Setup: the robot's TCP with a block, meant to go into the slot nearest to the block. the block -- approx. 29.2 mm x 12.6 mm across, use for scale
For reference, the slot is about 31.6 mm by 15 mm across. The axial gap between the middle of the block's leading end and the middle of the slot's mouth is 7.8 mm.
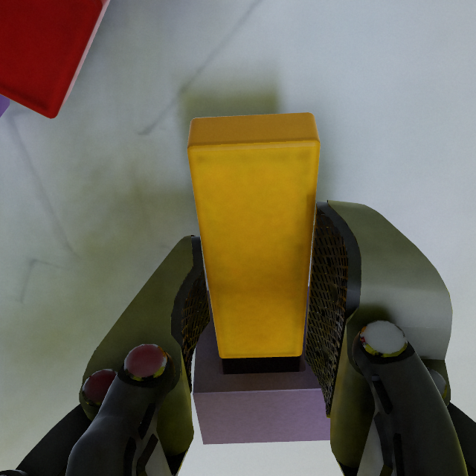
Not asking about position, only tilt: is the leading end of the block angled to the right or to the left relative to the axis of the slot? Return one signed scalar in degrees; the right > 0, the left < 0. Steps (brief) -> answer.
Leading end at (260, 343)
50 mm back along its center line: (256, 248)
If it were straight, that would be at (257, 241)
The difference has a component of 1.3 px to the left
At about 3.49 px/mm, that's 1.3 / 3.49 = 0.4 mm
Its back end leans asin(0.4 / 50) = 0° that way
Answer: 0

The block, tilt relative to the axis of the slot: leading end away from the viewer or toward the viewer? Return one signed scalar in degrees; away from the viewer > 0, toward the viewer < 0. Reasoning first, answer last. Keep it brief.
Leading end at (260, 343)
50 mm back along its center line: (256, 248)
If it were straight, that would be at (257, 241)
The difference has a component of 7.3 px toward the viewer
At about 2.38 px/mm, that's 7.3 / 2.38 = 3.1 mm
Its back end leans asin(3.1 / 50) = 4° that way, so its leading end points away from the viewer
Answer: 4

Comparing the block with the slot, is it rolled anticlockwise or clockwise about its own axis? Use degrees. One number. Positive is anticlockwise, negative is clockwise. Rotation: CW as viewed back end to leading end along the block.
-1

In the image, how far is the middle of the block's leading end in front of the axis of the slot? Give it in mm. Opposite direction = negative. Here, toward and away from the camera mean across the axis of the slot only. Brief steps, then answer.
Leading end at (260, 343), slot at (261, 355)
Gap along the axis ≈ 7.8 mm
Pushed straight in, it lands at (260, 355)
Its miss has a component of 0.1 px toward the viewer
Scale that way ≈ 2.31 px/mm
Offset = 0.1 / 2.31 = 0.0 mm
Answer: 0.0
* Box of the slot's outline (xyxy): [218, 336, 306, 374]
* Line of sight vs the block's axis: 32°
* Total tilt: 4°
